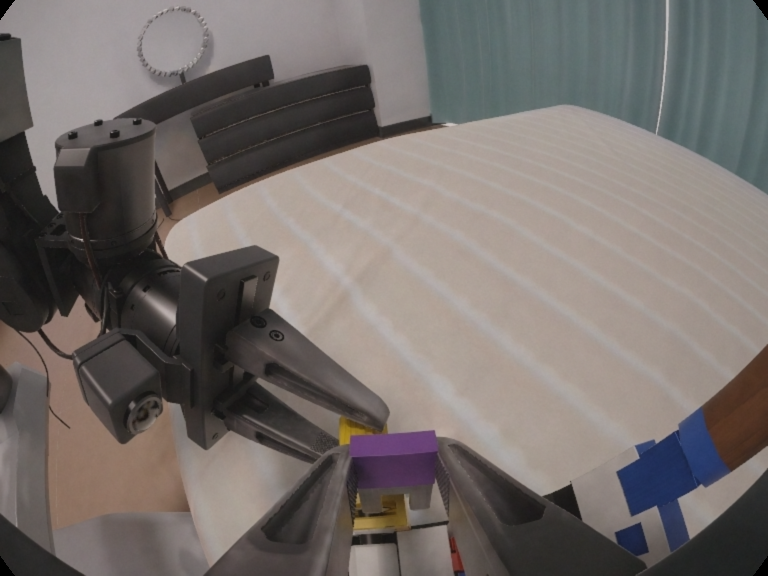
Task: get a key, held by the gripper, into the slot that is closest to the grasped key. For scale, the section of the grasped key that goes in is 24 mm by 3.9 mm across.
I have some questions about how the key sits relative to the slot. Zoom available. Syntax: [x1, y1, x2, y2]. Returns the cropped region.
[290, 346, 520, 576]
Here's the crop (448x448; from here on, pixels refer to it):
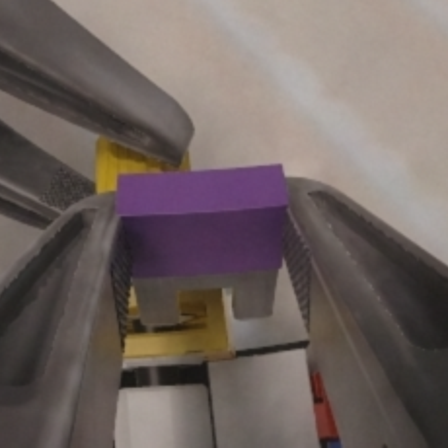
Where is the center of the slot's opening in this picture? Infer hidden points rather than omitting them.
[142, 321]
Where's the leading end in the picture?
[206, 319]
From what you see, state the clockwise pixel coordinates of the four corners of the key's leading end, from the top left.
[146, 316], [265, 308], [267, 320], [146, 328]
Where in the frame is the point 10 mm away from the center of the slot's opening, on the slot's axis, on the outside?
[132, 314]
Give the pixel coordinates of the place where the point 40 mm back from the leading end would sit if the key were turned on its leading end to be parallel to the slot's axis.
[179, 282]
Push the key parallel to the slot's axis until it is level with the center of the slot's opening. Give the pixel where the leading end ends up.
[207, 321]
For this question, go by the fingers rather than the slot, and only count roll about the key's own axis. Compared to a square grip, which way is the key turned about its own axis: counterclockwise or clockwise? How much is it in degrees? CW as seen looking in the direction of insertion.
0°
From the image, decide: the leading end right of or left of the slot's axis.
Right
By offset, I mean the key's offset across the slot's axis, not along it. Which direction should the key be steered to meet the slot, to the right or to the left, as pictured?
It should be steered to the left.
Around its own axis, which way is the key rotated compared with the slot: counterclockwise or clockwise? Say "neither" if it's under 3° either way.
neither
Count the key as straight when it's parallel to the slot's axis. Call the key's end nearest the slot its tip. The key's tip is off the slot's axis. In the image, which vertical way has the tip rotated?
Down
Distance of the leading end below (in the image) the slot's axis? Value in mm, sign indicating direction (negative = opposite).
0.0
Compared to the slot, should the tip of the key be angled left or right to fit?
Right.
